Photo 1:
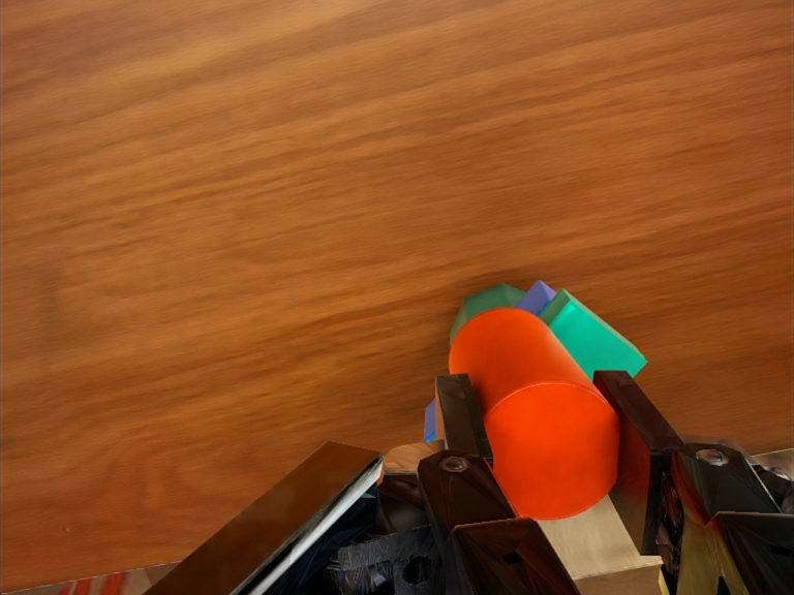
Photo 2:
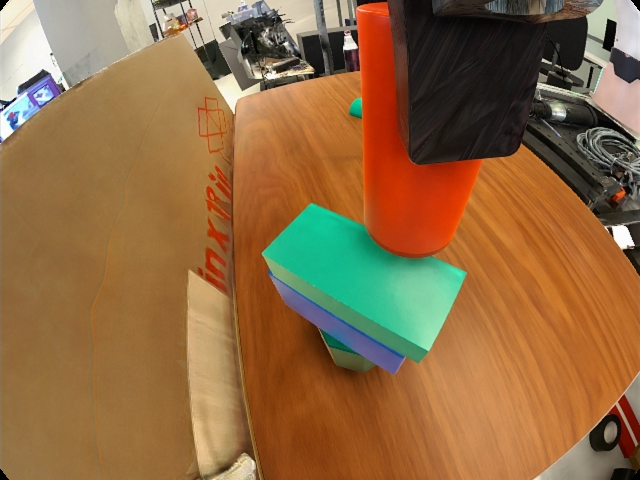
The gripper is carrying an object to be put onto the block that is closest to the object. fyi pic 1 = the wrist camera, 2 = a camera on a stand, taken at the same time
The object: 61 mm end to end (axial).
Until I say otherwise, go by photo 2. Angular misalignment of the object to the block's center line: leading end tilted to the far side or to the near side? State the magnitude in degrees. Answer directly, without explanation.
far side, 3 degrees

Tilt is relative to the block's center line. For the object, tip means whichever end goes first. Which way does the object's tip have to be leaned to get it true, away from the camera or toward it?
Toward

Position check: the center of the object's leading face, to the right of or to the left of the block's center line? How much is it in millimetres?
right, 14.2 mm

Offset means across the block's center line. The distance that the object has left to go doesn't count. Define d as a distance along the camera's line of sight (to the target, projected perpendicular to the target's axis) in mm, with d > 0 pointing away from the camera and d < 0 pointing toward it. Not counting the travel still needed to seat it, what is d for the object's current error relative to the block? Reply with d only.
14.2

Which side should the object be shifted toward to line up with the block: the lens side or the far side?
the lens side

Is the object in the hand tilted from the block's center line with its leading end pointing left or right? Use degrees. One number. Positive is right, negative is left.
-2

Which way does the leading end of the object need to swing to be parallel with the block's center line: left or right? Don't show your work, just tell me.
right

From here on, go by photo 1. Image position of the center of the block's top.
(537, 411)

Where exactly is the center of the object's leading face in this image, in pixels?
(503, 359)

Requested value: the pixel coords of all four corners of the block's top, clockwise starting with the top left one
(570, 299), (648, 361), (506, 515), (431, 458)

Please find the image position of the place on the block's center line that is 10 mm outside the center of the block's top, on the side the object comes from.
(542, 425)

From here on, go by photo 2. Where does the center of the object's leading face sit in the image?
(409, 219)

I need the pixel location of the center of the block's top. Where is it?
(360, 263)

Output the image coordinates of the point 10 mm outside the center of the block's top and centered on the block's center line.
(359, 243)

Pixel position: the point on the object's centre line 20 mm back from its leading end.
(418, 170)

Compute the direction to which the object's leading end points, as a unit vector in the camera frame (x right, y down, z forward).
[0.12, 0.58, 0.80]

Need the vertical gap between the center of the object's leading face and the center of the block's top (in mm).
5.9 mm

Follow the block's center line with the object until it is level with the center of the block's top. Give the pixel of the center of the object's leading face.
(407, 231)

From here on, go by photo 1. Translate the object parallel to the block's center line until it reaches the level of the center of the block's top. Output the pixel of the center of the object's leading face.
(501, 353)
